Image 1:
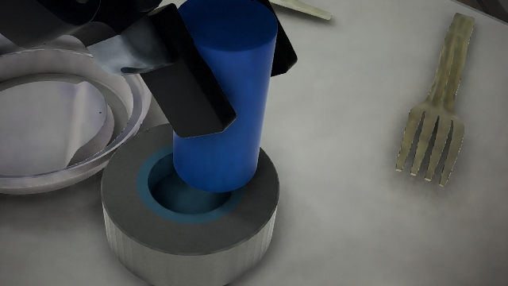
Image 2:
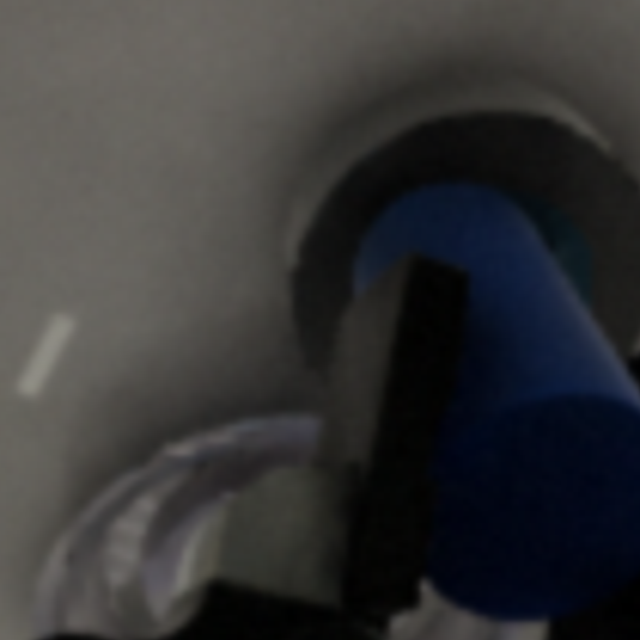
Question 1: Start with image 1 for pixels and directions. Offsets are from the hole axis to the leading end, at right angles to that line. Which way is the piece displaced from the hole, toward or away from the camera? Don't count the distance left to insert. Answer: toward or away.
away
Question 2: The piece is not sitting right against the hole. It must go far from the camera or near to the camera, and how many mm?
Near to the camera, by 5.7 mm.
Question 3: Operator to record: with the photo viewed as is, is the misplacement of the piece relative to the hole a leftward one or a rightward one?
Rightward
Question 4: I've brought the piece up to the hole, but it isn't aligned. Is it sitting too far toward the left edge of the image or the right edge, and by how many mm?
The right edge, 8.0 mm
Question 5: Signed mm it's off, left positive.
-8.0 mm
